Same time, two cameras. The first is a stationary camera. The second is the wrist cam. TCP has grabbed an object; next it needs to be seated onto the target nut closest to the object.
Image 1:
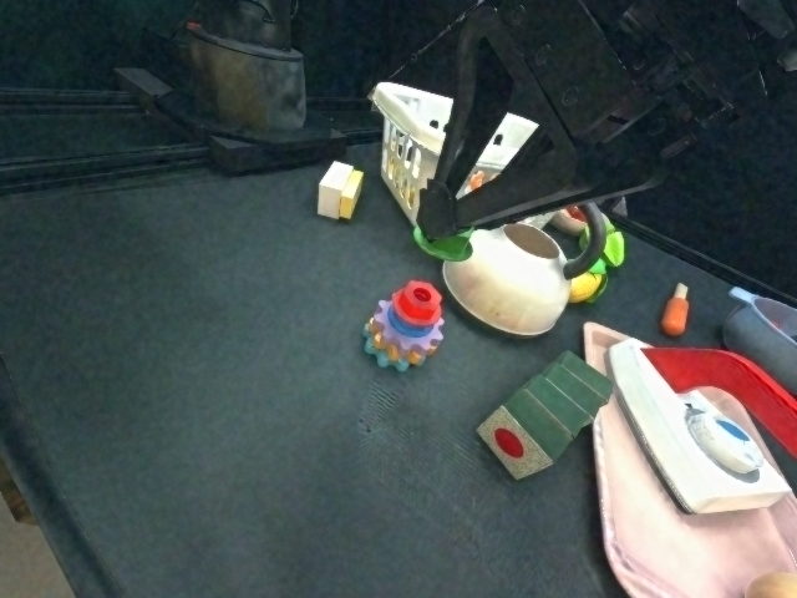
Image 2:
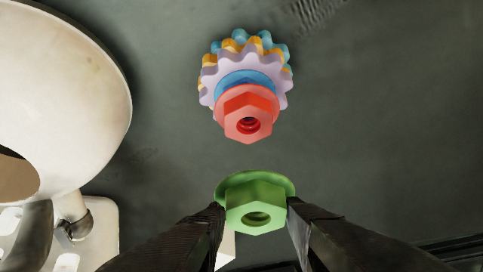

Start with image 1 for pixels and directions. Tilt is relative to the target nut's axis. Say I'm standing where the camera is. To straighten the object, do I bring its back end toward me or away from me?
Toward

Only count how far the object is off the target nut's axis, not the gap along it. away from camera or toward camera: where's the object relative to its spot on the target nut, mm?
away from camera, 1 mm

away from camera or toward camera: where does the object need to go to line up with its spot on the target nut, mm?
toward camera, 1 mm

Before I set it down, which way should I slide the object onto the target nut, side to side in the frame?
Right

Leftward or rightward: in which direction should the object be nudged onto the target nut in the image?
Rightward
